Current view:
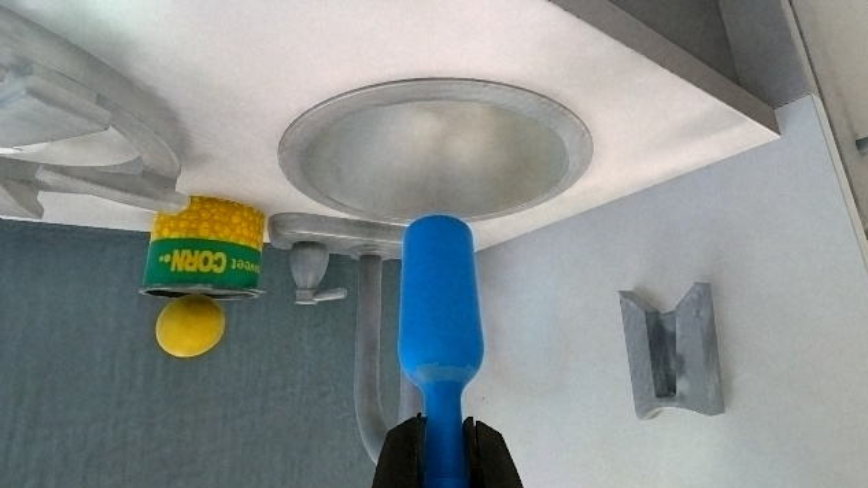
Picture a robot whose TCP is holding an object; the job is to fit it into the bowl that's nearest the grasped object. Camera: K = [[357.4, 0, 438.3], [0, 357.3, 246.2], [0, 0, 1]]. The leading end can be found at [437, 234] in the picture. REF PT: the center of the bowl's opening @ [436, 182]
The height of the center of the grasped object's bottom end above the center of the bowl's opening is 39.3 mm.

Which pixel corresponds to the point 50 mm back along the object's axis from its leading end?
[441, 340]
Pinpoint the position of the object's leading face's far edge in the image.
[438, 253]
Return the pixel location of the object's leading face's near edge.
[437, 212]
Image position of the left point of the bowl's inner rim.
[310, 185]
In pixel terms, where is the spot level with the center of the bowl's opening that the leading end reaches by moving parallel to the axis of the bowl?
[435, 156]
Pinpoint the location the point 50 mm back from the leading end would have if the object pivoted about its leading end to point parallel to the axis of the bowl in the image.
[440, 348]
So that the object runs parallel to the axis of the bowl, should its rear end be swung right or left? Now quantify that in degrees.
Left, 0.2 degrees
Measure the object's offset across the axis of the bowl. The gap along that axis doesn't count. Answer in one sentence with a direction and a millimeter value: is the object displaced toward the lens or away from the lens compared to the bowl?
It is displaced 29.3 mm toward the lens.
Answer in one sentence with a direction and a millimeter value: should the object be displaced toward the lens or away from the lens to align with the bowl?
It should be displaced 29.3 mm away from the lens.
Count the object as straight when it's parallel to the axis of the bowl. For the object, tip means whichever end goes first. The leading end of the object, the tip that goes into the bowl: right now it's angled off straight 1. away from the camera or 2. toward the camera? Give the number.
1
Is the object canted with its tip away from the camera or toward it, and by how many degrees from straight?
Tip away from the camera, 21.7°
